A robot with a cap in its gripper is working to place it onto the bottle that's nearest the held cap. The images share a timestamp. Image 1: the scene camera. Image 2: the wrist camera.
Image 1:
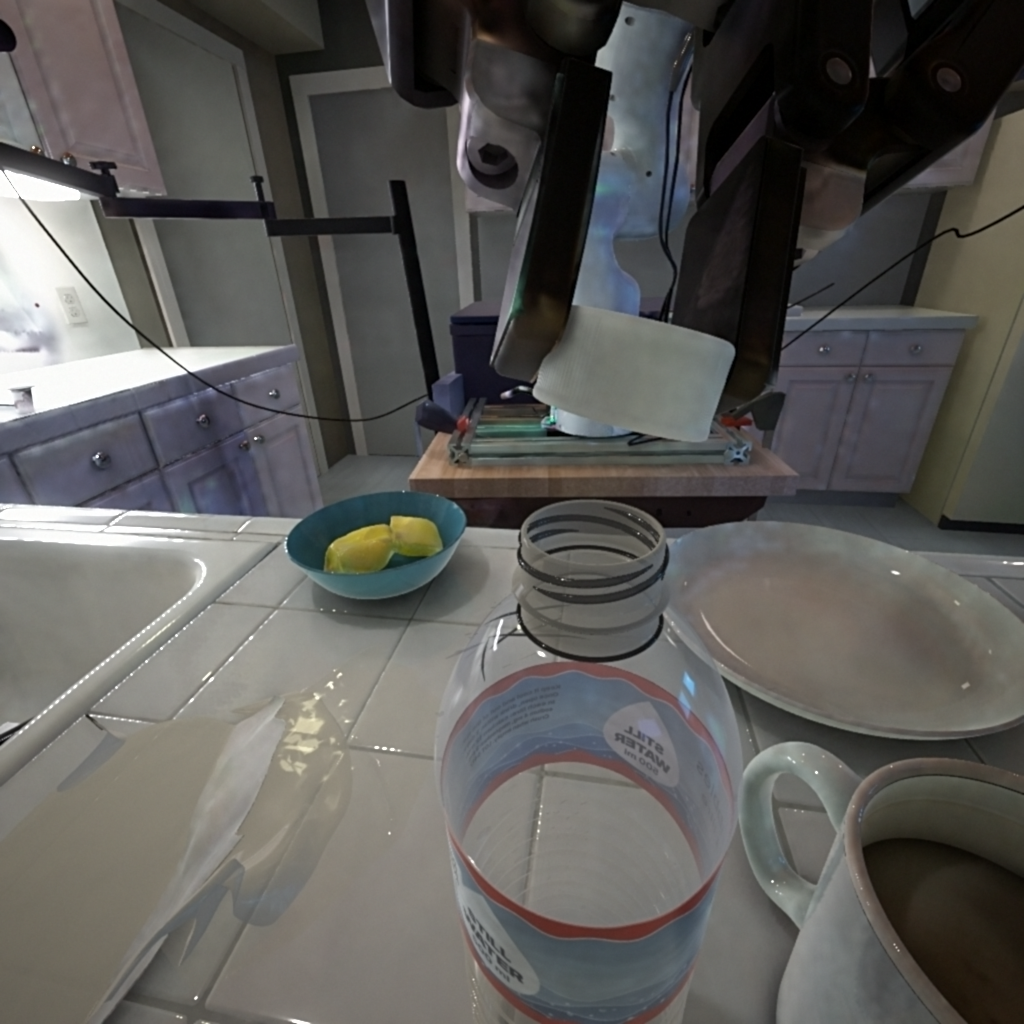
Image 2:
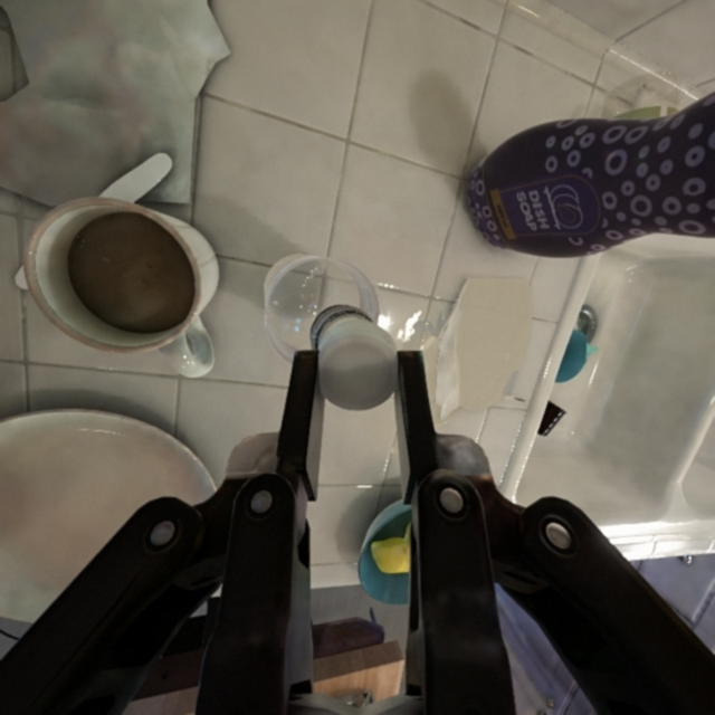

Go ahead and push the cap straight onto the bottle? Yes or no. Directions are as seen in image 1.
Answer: No. Tilt the cap's tail end 13° left and 9° closer to the camera, pivoting on its leading end. Move the cap 3.0 mm left and 1.1 mm farther from the camera. Then push it straight on.
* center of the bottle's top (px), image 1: [592, 528]
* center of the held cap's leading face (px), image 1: [617, 415]
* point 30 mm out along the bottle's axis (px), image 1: [600, 340]
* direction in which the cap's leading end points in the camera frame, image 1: [-0.22, 0.91, 0.34]
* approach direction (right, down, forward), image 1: [0.03, 0.90, 0.44]
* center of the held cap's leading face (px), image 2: [357, 357]
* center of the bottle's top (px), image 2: [350, 346]
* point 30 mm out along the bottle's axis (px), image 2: [374, 373]
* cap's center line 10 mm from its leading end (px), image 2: [357, 371]
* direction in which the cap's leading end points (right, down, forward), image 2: [0.00, -0.39, 0.92]
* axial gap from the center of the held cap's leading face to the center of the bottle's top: 19.6 mm
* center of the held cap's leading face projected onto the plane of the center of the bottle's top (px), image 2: [343, 342]
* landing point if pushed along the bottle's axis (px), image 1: [610, 532]

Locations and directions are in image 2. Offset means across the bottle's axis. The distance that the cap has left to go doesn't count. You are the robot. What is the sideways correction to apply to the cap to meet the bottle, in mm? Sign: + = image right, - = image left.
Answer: +2.6 mm

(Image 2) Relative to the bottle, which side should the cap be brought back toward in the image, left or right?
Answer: Right
